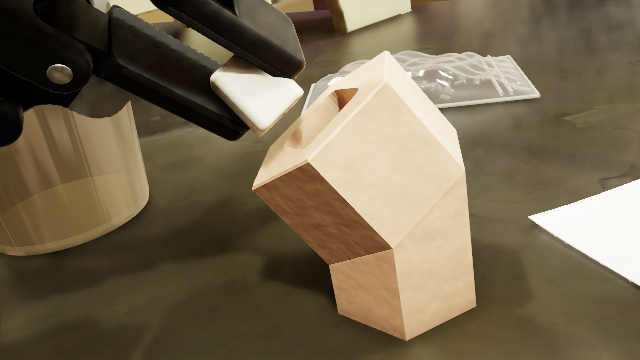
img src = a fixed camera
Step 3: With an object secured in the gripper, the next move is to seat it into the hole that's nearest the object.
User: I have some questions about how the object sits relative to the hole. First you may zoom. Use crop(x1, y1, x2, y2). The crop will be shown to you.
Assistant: crop(200, 70, 390, 260)
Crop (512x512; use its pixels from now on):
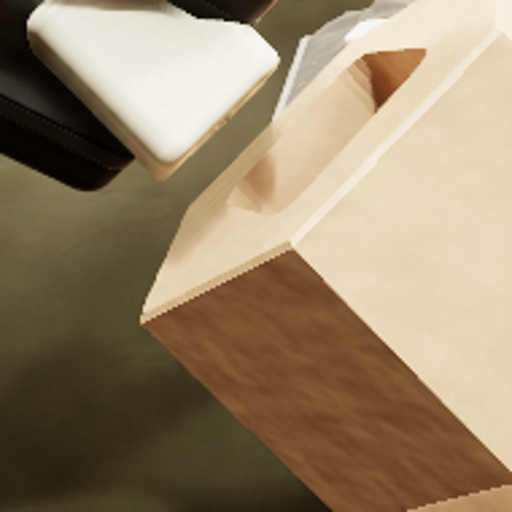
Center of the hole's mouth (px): [322, 128]
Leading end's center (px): [220, 124]
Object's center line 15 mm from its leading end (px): [99, 1]
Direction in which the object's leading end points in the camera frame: [0.70, 0.71, 0.10]
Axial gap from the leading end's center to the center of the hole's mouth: 6.1 mm
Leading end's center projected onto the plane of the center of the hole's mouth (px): [266, 173]
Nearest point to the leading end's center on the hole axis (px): [275, 78]
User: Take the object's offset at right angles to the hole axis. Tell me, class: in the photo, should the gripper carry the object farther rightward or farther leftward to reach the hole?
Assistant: It should carry it farther rightward.
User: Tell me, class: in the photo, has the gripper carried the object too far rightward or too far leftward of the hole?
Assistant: It has carried it too far leftward.
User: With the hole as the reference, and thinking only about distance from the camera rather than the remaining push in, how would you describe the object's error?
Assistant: Further from the camera than the target
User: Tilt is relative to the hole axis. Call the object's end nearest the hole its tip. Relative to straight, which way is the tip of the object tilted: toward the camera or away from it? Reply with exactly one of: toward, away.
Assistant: toward
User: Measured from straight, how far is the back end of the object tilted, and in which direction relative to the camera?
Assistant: 10.0°, away from the camera
